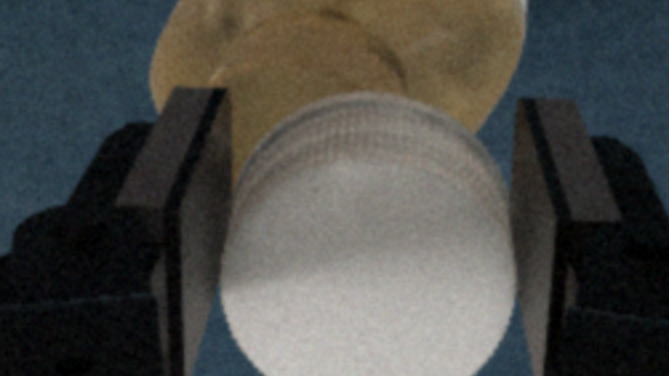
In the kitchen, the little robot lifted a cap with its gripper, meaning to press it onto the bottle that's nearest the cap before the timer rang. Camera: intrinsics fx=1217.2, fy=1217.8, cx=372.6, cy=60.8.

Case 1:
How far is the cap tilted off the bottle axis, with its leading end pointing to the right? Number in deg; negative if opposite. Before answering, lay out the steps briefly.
Leading end at [370, 222]
10 mm back along its center line: [368, 257]
If it were straight, that would be at [360, 256]
The difference has a component of 7.8 px to the right
At about 7.84 px/mm, that's 7.8 / 7.84 = 1.0 mm
Its back end leans asin(1.0 / 10) = 6° that way, so its leading end points to the left
Final answer: -6
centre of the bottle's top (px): [287, 156]
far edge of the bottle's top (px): [255, 247]
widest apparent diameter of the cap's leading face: 280 px
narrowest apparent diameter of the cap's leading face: 251 px
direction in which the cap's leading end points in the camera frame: [0.02, -0.33, 0.95]
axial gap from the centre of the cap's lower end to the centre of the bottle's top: 15.8 mm
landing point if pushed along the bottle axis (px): [383, 174]
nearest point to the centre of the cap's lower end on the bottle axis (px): [266, 202]
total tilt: 6°
